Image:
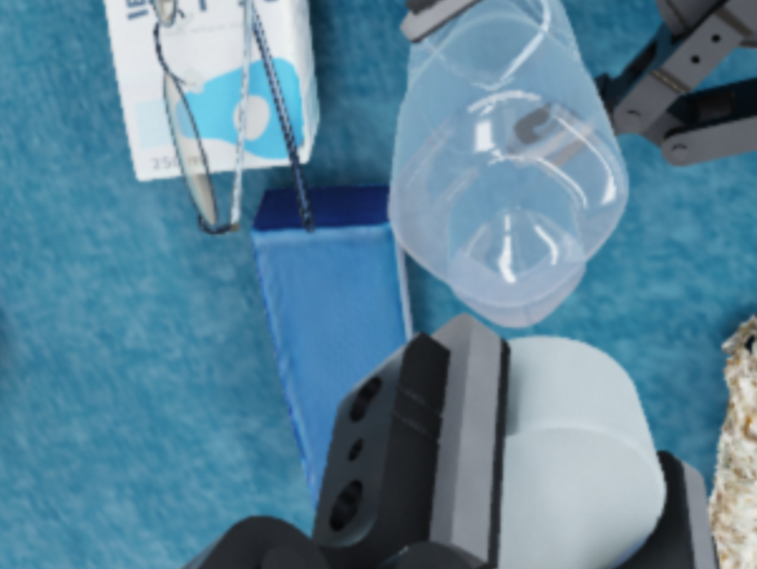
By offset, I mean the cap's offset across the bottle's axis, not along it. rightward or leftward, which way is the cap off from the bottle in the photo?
leftward
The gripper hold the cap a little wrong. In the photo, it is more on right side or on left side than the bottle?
Left side
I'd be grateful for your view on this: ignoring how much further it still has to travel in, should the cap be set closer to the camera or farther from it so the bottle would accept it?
farther
